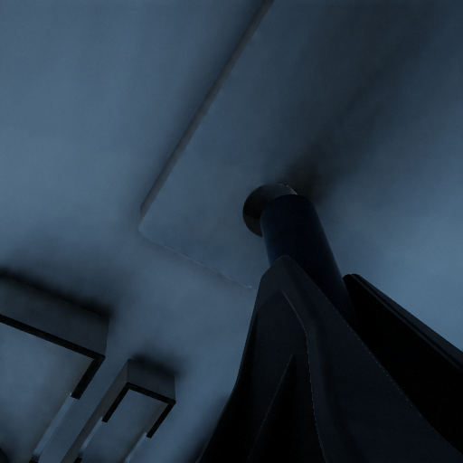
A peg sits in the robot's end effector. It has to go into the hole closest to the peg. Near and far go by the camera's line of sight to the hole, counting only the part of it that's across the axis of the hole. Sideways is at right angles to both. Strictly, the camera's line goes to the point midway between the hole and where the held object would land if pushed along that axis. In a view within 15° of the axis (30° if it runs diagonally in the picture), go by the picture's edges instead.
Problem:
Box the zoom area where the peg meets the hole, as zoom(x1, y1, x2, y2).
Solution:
zoom(200, 150, 370, 320)
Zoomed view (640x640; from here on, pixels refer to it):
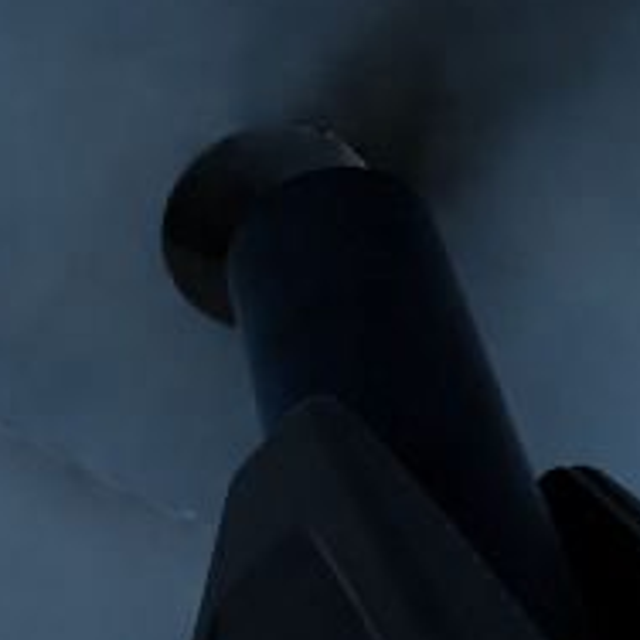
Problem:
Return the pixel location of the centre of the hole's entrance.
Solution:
(272,229)
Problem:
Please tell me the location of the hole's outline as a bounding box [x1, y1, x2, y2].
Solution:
[163, 125, 380, 328]
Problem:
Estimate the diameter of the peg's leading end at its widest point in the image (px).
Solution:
217
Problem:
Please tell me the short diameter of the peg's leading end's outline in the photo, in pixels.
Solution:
177
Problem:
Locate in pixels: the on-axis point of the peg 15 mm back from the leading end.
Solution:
(369,376)
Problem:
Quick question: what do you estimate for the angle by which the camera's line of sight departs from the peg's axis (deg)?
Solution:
34.6
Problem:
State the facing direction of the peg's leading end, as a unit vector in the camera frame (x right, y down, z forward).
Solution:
[-0.08, -0.56, 0.82]
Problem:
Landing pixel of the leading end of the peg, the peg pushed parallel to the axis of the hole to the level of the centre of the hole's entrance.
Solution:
(308,213)
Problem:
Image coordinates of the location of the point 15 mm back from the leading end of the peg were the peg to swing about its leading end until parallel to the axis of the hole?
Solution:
(382,345)
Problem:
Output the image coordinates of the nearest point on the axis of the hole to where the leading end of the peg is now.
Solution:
(294,272)
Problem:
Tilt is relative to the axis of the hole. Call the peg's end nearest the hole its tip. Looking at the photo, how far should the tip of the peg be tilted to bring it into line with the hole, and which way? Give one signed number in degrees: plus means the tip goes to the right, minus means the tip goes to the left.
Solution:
-6.9°
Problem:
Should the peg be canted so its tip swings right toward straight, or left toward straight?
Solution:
Left
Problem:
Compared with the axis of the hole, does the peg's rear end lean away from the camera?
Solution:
Yes
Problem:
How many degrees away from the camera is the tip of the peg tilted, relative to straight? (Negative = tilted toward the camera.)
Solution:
-6.9°
